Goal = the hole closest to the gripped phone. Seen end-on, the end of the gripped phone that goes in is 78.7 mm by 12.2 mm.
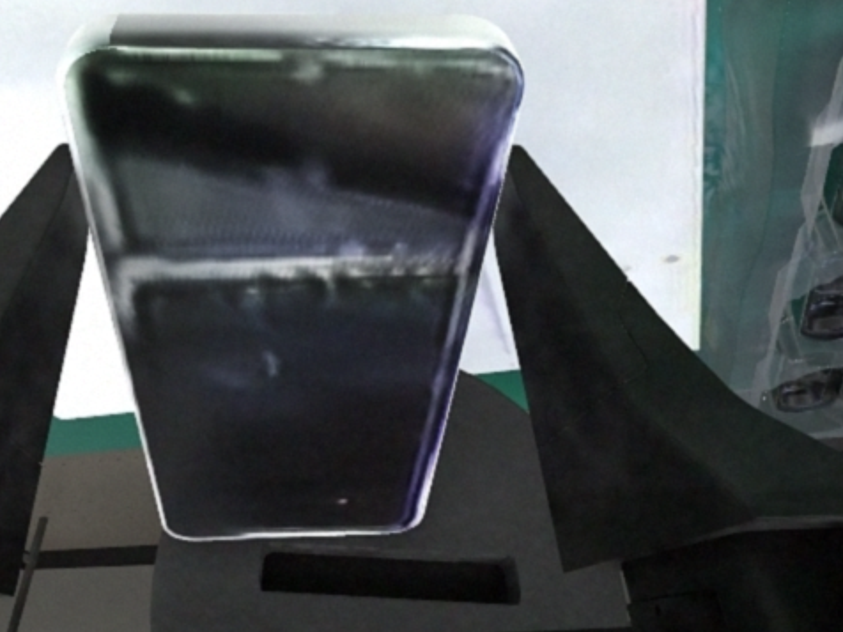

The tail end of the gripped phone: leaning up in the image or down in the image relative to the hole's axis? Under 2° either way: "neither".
up
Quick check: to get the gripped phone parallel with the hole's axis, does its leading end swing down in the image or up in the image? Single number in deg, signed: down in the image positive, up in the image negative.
-14
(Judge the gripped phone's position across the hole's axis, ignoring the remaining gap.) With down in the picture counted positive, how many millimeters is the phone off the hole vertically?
-13.7 mm
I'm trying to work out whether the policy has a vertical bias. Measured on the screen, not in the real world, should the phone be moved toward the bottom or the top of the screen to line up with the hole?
Bottom
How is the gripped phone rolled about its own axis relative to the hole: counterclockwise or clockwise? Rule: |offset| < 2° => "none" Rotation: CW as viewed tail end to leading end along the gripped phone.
counterclockwise
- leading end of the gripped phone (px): (294, 519)
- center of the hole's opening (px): (389, 572)
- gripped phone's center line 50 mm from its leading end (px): (294, 429)
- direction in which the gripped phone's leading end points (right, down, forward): [-0.03, 0.80, 0.60]
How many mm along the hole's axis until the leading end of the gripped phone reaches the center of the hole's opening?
Hard to tell from nearly end-on: probably 0 to 12 mm. A look from the side would help.
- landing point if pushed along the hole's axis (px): (294, 522)
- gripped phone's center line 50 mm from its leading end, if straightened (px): (292, 474)
